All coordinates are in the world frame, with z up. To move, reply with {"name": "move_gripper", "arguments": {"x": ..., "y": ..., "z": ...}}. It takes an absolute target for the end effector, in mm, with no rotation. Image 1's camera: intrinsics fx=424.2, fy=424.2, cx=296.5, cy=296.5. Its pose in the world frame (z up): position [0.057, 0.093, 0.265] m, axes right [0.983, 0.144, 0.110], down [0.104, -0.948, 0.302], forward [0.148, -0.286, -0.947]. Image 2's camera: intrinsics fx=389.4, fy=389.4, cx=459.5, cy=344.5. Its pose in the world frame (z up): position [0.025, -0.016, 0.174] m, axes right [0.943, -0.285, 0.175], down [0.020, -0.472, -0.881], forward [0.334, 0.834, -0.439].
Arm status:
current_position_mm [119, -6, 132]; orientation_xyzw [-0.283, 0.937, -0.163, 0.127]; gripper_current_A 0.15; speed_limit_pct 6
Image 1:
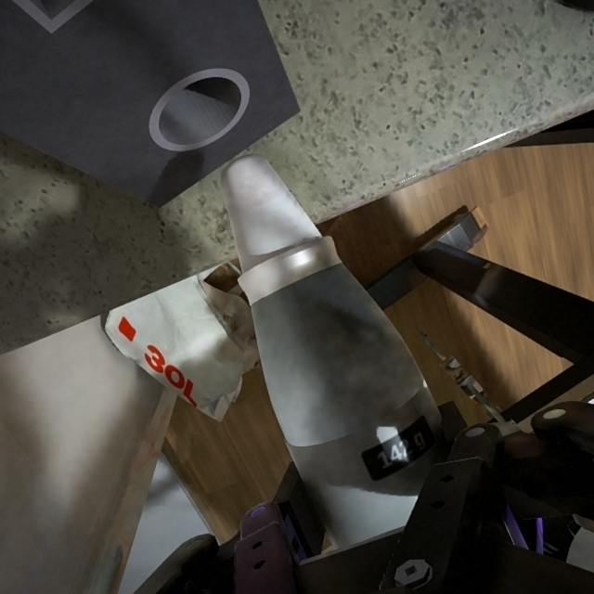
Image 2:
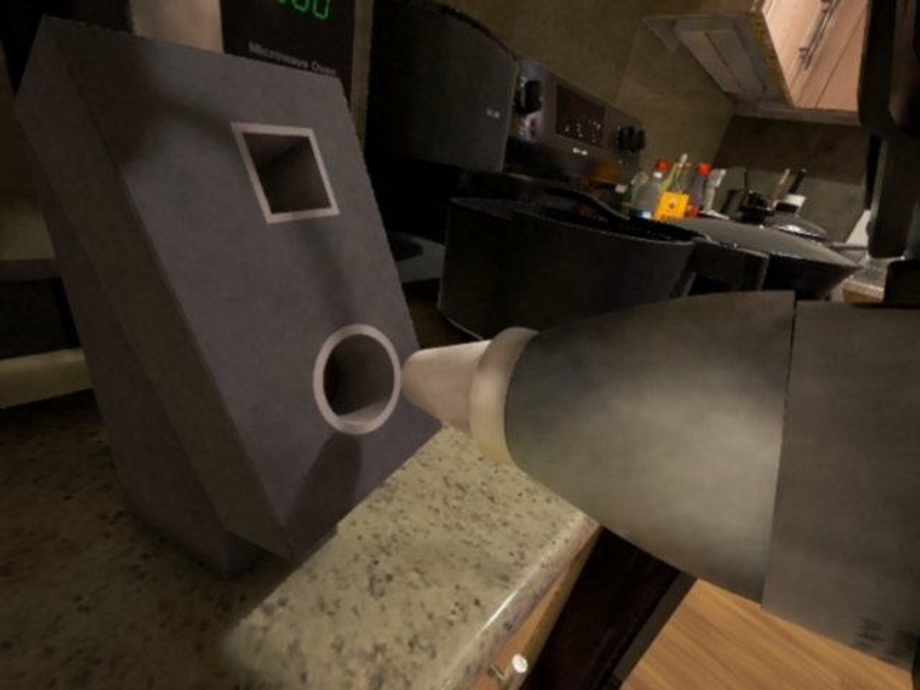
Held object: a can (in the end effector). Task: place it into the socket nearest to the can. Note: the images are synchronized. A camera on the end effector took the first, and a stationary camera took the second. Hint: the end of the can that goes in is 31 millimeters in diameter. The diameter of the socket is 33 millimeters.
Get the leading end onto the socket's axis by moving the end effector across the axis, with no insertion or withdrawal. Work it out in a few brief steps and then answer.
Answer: Now at [119, -6, 132]
Move by [-2, -2, 0]
x: 119 - 2 = 117
y: -6 - 2 = -8
z: 132 + 0 = 132
Answer: {"name": "move_gripper", "arguments": {"x": 117, "y": -8, "z": 132}}
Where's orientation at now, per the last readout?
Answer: [-0.283, 0.937, -0.163, 0.127]
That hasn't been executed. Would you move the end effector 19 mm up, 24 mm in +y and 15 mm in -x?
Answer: {"name": "move_gripper", "arguments": {"x": 104, "y": 18, "z": 151}}
